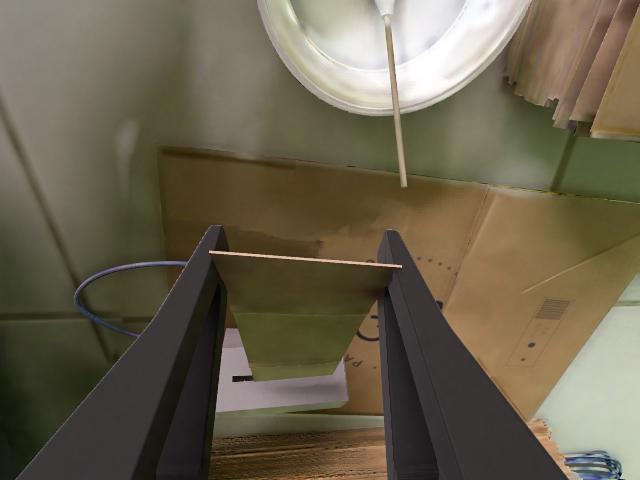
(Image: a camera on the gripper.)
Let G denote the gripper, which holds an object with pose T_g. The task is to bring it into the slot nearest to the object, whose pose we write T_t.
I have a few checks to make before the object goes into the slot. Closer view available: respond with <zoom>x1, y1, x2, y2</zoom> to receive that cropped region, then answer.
<zoom>220, 250, 410, 440</zoom>
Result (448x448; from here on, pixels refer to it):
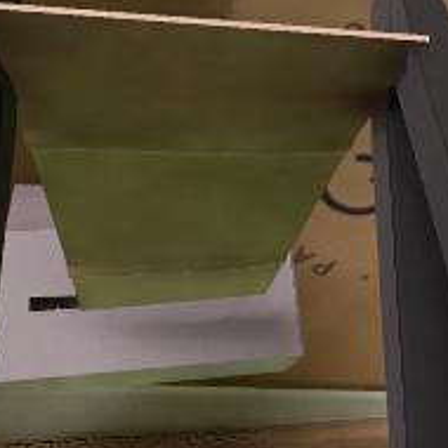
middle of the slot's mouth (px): [122, 297]
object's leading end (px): [174, 301]
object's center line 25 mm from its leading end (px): [176, 280]
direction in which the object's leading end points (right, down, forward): [-0.07, 0.48, 0.88]
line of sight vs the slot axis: 10.9°
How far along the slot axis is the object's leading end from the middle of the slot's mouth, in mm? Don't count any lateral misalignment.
Hard to tell from nearly end-on: roughly 0 to 23 mm. A side view would settle it.
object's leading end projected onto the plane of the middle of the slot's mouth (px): [168, 314]
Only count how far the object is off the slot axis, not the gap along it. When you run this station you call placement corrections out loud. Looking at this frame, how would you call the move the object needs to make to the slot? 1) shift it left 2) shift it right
1
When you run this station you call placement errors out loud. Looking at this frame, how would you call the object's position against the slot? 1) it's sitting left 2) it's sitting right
2
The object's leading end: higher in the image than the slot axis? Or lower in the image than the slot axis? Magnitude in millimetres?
3.8 mm lower
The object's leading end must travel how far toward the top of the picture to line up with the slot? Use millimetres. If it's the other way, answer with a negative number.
3.8
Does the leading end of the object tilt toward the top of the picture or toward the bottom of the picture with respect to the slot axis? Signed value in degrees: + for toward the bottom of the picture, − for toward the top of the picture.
-0.7
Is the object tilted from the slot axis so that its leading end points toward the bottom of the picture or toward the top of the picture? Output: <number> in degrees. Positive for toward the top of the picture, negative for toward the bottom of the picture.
0.7
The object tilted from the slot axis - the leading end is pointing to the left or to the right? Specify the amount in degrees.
3.7° right
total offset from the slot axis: 12.8 mm
